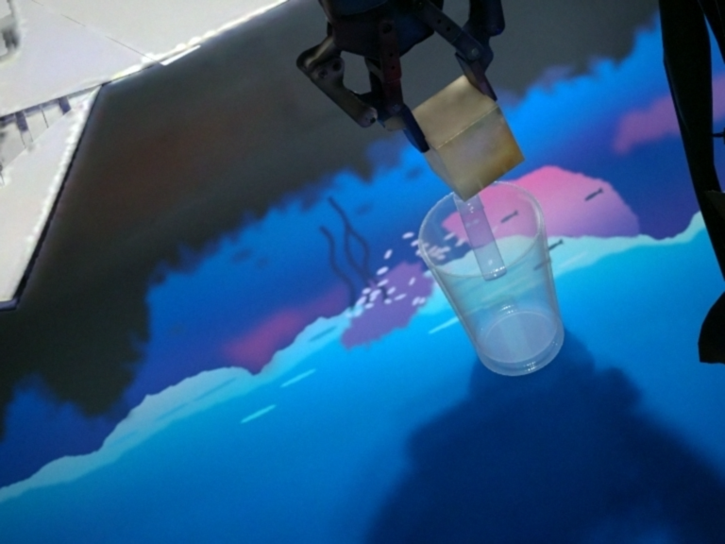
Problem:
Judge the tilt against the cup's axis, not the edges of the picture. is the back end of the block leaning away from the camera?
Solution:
yes
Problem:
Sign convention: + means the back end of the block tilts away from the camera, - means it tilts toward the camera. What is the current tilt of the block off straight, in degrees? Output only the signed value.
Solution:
+5
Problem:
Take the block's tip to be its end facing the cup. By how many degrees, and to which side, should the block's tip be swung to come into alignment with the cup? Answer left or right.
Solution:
6 degrees, left
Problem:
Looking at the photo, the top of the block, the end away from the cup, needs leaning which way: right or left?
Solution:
right
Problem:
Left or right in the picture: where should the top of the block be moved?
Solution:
Right
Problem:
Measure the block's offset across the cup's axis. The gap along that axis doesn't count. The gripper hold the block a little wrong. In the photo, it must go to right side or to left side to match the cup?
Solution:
Left side
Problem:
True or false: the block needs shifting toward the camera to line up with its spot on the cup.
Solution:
False
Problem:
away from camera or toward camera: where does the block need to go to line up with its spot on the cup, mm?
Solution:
away from camera, 7.5 mm
